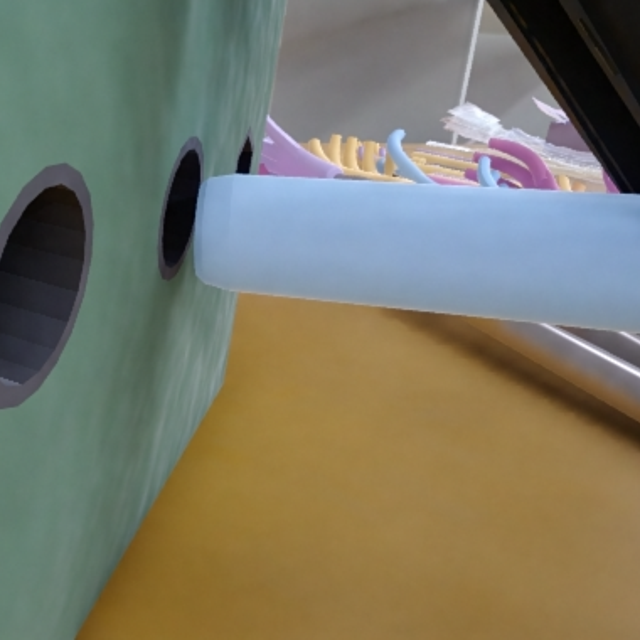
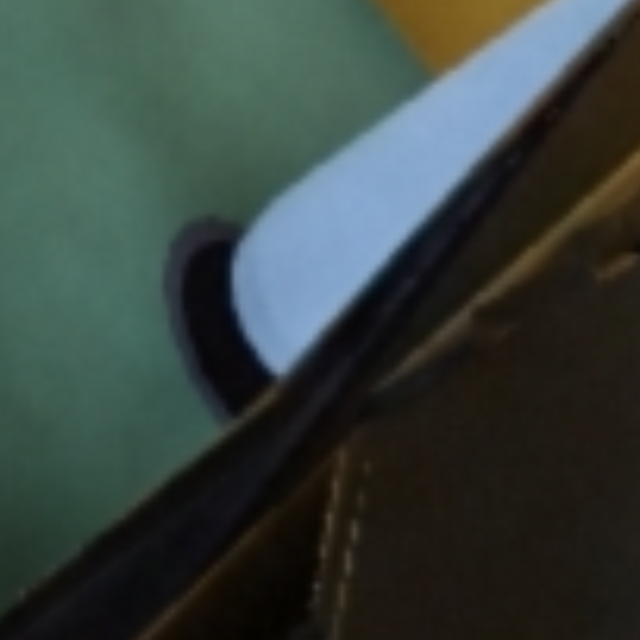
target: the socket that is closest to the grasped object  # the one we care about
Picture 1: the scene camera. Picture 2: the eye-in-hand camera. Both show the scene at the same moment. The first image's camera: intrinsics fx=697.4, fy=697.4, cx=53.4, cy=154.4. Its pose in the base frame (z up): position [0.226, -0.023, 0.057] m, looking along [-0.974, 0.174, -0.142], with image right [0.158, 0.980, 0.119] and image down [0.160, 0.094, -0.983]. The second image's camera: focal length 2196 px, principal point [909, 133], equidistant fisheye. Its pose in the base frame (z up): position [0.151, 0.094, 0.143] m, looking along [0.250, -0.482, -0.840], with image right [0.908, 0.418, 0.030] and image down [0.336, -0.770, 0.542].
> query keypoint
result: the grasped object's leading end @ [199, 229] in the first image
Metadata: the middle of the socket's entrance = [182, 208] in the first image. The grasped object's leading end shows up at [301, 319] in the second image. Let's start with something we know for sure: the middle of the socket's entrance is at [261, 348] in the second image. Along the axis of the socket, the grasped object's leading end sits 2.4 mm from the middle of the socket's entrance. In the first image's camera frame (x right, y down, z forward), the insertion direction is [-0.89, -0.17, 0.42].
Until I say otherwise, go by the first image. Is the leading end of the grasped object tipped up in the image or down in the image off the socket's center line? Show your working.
Leading end at [199, 229]
30 mm back along its center line: [506, 253]
If it were straight, that would be at [511, 297]
The difference has a component of 42.7 px up in the image
At about 10.35 px/mm, that's 42.7 / 10.35 = 4.1 mm
Its rear end leans asin(4.1 / 30) = 8° that way, so its leading end points down in the image
Final answer: down
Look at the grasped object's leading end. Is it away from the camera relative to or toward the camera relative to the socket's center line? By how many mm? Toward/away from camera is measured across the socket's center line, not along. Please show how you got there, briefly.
The first image: leading end at [199, 229], socket at [182, 208]
The second image: leading end at [301, 319], socket at [261, 348]
Let g be the gap along the axis, d the offset away from the first image's camera, and s the offset downward in the first image
s ≈ 1.9 mm
In the first image it looks 2.3 mm out along the axis: 0.97 g + 0.23 d = 2.3
In the second image it looks -0.4 mm across the axis (down is positive): -0.97 d - 0.25 s = -0.4
Solving: g = 2.4 mm, d = -0.1 mm
Final answer: 0.1 mm toward
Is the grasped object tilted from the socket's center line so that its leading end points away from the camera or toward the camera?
toward
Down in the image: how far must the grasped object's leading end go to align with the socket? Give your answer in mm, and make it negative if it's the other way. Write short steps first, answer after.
Leading end at [199, 229], socket at [182, 208]
Gap along the axis ≈ 2.4 mm
Pushed straight in, it lands at [178, 225]
Its miss has a component of 17.1 px down in the image
Scale that way ≈ 8.8 px/mm
Offset = 17.1 / 8.8 = 1.9 mm
Final answer: -1.9
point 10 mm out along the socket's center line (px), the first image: [272, 227]
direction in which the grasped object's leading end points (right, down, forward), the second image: [-0.78, 0.47, 0.41]
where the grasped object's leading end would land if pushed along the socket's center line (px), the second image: [272, 334]
